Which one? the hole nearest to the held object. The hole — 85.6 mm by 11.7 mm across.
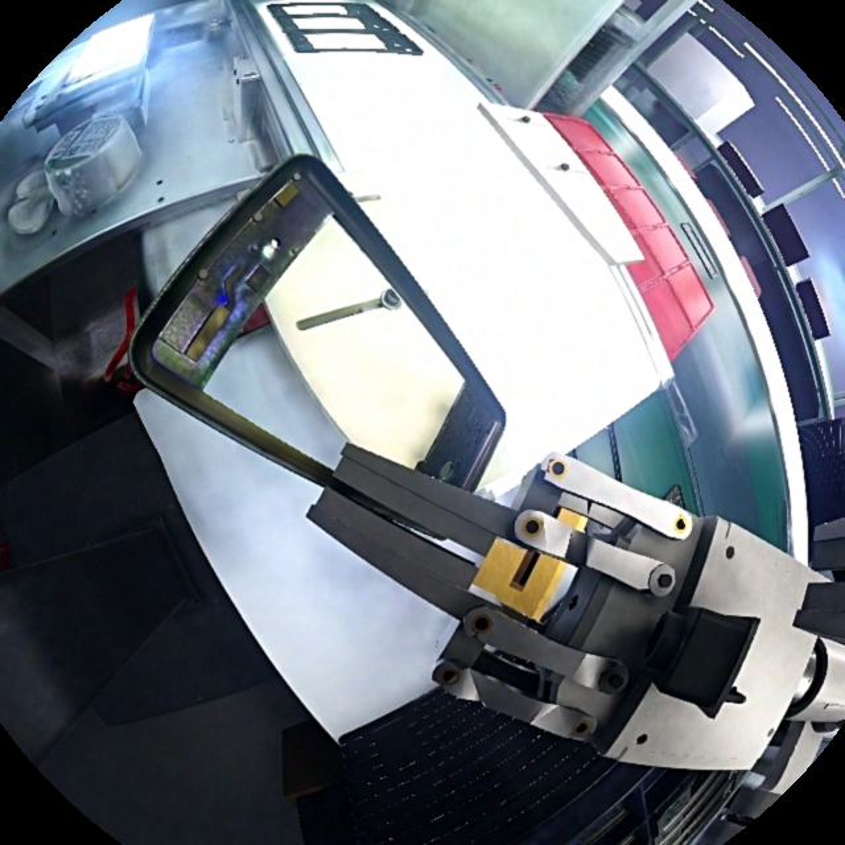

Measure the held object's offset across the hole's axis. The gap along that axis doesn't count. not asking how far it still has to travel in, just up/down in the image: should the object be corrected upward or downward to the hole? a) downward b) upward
a

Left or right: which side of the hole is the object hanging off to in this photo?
left

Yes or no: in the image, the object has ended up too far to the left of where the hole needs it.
Yes

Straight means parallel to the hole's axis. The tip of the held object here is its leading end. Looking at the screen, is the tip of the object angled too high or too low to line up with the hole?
Too high

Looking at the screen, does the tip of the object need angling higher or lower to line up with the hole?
Lower
